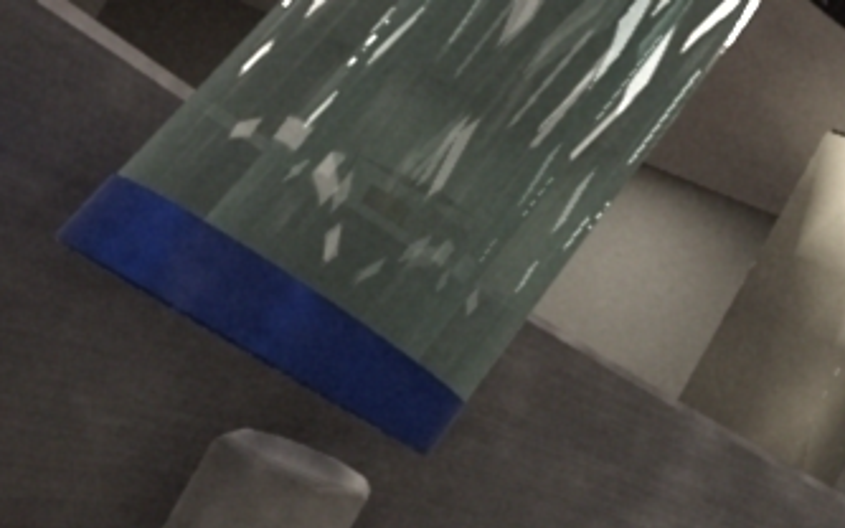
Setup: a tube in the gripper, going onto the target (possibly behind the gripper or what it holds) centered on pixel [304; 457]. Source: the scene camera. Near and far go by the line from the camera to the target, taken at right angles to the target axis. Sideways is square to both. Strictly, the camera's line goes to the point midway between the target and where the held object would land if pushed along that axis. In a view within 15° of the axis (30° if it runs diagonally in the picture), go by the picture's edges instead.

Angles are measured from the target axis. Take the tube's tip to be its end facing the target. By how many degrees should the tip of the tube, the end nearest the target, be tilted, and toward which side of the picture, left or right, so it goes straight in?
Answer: 7° to the right
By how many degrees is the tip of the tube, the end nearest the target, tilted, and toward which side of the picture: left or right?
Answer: 7° to the left
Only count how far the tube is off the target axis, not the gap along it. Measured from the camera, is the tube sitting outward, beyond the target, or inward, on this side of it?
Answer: Inward
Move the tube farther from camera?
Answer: Yes
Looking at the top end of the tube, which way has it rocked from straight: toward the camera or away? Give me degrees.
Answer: Away from the camera, 8°
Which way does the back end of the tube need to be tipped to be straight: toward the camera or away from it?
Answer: The back end needs to be tipped toward the camera.
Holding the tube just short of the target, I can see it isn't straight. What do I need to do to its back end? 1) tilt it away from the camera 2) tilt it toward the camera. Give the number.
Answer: 2
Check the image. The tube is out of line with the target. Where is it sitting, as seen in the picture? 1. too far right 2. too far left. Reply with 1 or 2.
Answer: 2
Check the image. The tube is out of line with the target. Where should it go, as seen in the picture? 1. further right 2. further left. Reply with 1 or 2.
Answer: 1
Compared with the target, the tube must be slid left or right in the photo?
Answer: Right
